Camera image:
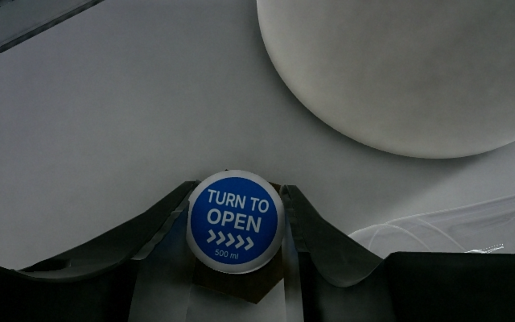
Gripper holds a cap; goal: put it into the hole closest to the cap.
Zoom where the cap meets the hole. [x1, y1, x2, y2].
[140, 160, 290, 310]
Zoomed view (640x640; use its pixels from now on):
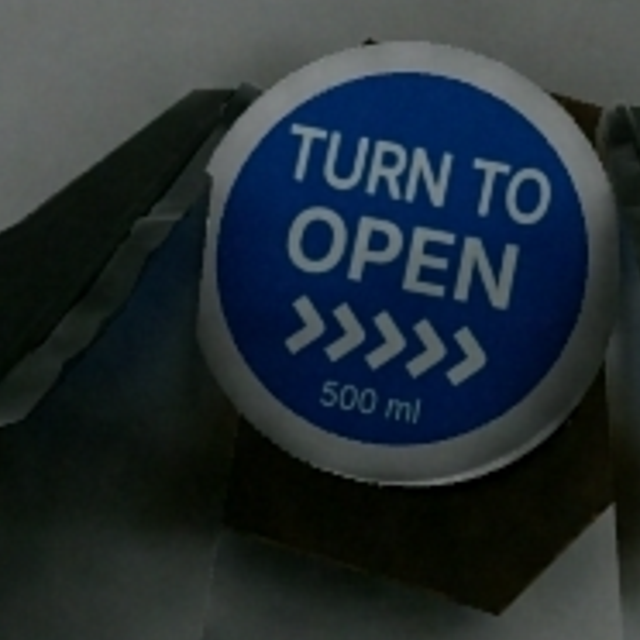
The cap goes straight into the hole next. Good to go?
Yes. It's lined up and straight, so slide it straight in.
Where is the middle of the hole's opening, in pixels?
[430, 315]
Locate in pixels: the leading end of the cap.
[419, 281]
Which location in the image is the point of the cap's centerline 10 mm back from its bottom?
[410, 267]
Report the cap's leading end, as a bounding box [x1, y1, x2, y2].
[222, 87, 618, 485]
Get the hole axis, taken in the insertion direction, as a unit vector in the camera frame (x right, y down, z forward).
[-0.01, 0.26, 0.96]
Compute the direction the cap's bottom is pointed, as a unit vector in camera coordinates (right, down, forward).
[0.02, 0.25, 0.97]
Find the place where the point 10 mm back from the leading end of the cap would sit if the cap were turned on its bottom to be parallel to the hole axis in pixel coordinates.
[414, 264]
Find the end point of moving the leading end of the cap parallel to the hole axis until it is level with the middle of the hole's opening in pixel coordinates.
[431, 319]
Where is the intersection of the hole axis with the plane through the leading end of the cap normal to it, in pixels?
[418, 276]
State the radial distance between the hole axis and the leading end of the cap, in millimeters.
0.4
